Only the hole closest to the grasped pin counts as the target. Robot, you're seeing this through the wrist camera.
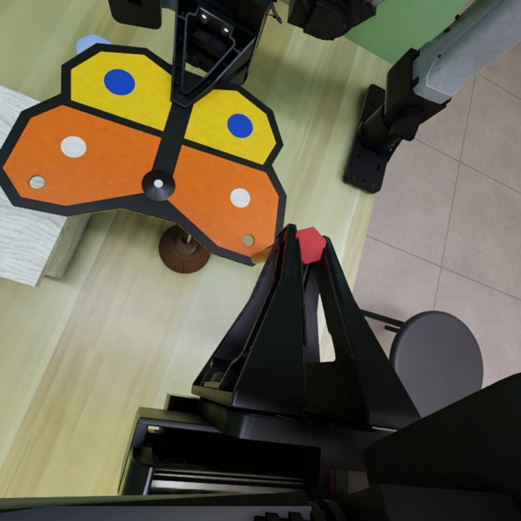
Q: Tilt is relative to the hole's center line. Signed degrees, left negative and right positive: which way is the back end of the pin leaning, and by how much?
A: +3°
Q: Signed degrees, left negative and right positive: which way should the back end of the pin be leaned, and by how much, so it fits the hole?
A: -3°
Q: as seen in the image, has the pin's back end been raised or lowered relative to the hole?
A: it's been lowered.
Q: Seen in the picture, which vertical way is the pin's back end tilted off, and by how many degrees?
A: Down, 4°
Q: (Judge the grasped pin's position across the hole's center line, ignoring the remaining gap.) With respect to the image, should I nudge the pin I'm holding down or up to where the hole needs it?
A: up
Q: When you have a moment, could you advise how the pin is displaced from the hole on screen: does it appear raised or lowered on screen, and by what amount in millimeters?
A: Lowered, 18.9 mm
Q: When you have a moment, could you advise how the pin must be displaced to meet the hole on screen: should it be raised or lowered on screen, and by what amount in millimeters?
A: Raised, 18.9 mm
